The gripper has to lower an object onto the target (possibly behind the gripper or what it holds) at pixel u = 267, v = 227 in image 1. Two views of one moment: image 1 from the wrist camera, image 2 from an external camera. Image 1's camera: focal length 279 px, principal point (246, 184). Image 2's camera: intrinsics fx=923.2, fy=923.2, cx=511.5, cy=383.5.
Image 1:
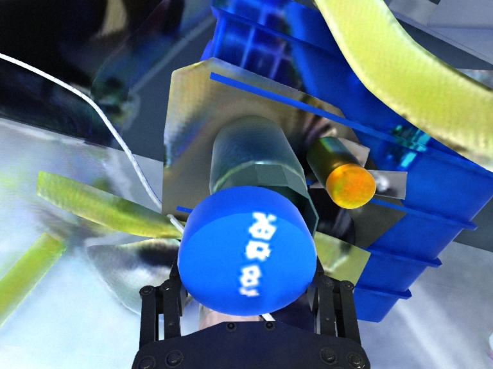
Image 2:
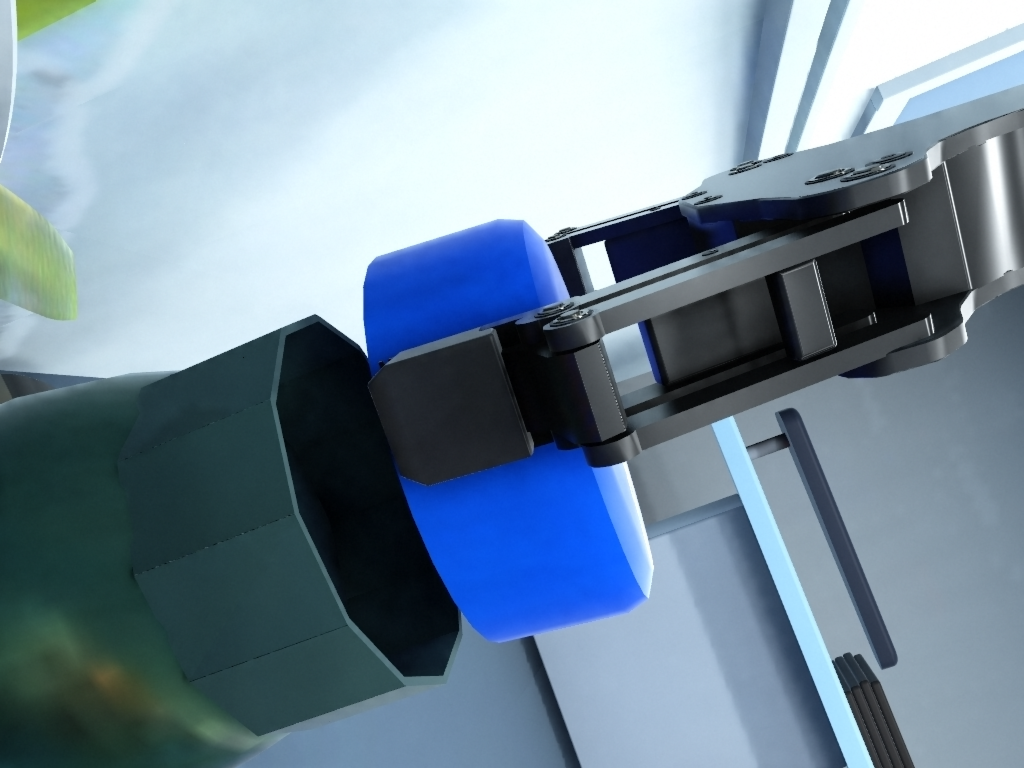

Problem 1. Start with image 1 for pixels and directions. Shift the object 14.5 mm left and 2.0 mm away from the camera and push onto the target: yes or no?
No. That move goes the wrong way. Tilt the object's tail end 5 deg away from the camera, pivoting on its leading end. Move the object 14.5 mm right and 2.0 mm away from the camera. Then guide it straight on.
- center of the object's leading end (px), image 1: (245, 239)
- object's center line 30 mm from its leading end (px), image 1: (247, 275)
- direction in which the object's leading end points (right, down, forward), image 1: [-0.04, -0.44, 0.90]
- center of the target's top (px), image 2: (380, 494)
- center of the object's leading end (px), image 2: (445, 445)
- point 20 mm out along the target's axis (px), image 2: (485, 453)
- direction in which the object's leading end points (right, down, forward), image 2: [-0.94, 0.30, 0.13]
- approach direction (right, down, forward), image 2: [-0.91, 0.36, 0.18]
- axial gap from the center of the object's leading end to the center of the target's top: 10.1 mm
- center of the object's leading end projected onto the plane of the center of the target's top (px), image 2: (396, 464)
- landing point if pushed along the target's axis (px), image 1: (244, 228)
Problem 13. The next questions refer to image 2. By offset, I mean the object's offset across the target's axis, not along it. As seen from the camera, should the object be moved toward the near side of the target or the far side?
near
